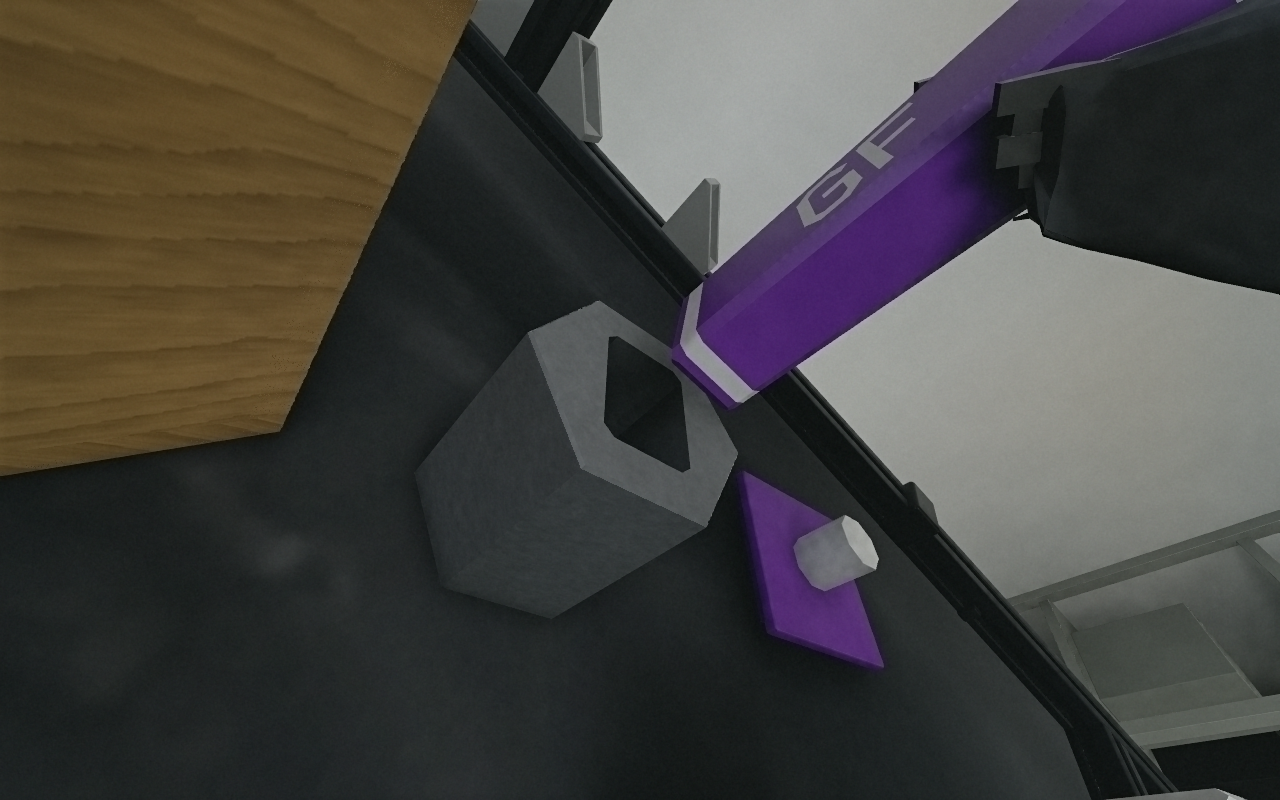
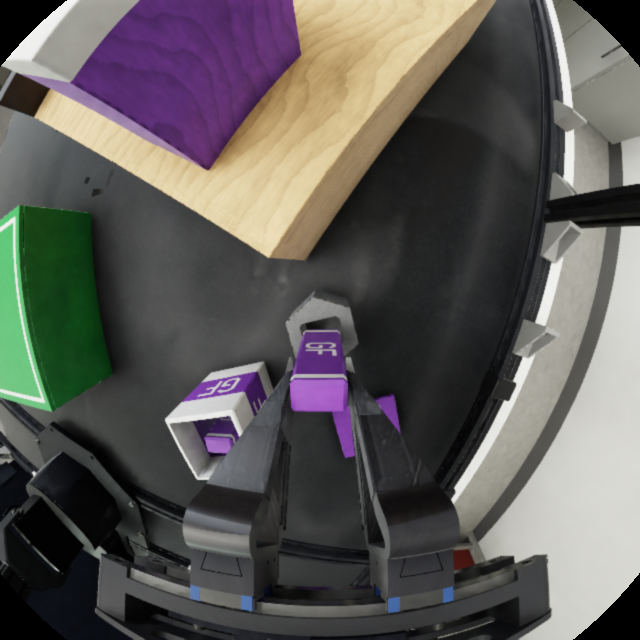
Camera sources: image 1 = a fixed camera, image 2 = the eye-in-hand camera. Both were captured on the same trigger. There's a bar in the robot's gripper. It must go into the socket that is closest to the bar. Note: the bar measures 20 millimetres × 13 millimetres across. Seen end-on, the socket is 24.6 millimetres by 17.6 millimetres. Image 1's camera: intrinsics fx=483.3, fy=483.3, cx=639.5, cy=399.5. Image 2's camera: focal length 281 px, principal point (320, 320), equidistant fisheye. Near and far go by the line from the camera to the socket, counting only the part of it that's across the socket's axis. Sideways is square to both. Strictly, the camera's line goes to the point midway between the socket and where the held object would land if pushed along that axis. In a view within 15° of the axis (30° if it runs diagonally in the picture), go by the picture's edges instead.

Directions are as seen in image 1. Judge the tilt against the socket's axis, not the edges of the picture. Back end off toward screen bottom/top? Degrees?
Toward screen bottom, 2°
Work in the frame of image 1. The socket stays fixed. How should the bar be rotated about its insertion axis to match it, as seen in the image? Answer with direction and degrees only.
counterclockwise 13 degrees
